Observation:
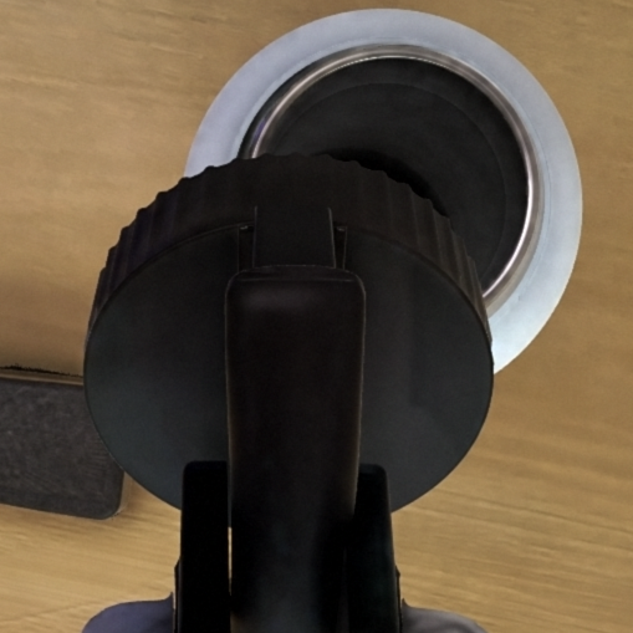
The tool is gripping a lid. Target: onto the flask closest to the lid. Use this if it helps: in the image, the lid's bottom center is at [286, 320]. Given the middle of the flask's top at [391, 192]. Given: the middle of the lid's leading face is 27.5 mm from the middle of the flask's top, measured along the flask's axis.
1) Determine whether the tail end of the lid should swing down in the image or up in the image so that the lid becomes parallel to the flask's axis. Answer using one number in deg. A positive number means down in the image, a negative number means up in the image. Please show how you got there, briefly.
Bottom at [286, 320]
50 mm back along its center line: [285, 522]
If it were straight, that would be at [285, 316]
The difference has a component of 210.4 px down in the image
At about 6.95 px/mm, that's 210.4 / 6.95 = 30.3 mm
Its tail end leans asin(30.3 / 50) = 37° that way, so its bottom points up in the image
Final answer: -37
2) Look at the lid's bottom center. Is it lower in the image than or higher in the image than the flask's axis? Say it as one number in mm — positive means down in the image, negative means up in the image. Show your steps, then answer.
Bottom at [286, 320], flask at [391, 192]
Gap along the axis ≈ 27.5 mm
Pushed straight on, it lands at [286, 322]
Its miss has a component of 129.5 px down in the image
Scale that way ≈ 5.06 px/mm
Offset = 129.5 / 5.06 = 25.6 mm
Final answer: +25.6
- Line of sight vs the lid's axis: 37 degrees
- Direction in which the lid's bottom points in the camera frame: [0.07, -0.64, 0.76]
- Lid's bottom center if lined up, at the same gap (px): [403, 174]
